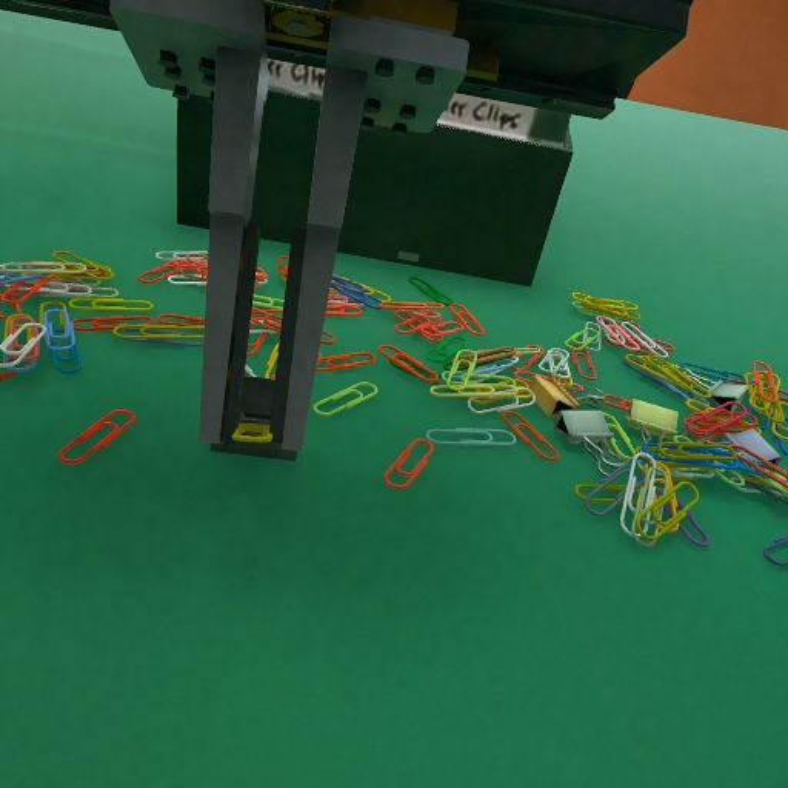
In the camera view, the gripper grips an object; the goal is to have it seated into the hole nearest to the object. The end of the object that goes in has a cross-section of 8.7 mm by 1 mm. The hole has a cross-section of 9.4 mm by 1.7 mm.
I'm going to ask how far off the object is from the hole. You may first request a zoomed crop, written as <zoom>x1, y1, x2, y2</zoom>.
<zoom>180, 360, 340, 520</zoom>
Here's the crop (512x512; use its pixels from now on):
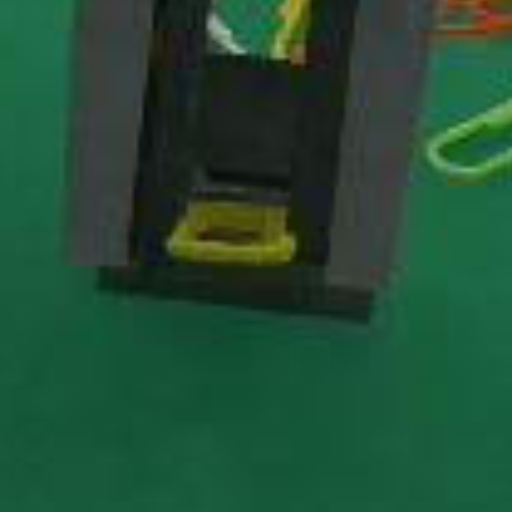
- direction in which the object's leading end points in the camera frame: [-0.14, -0.03, 0.99]
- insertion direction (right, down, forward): [-0.15, -0.01, 0.99]
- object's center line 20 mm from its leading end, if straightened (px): (231, 229)
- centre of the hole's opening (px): (257, 184)
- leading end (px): (245, 211)
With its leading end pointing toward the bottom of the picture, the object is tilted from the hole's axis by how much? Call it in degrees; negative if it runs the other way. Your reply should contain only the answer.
-1
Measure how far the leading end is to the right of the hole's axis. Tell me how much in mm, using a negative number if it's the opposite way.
-0.8
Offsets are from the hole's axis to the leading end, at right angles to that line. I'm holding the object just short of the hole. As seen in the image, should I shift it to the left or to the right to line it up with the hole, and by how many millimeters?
To the right, 0.8 mm
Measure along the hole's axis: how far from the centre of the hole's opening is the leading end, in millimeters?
Can't tell exactly from nearly end-on: about 0 to 15 mm. A look from the side would help.
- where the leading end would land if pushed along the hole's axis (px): (246, 209)
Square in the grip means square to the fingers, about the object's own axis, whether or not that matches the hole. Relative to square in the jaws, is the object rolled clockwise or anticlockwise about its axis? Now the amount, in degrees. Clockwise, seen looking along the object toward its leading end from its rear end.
2° anticlockwise
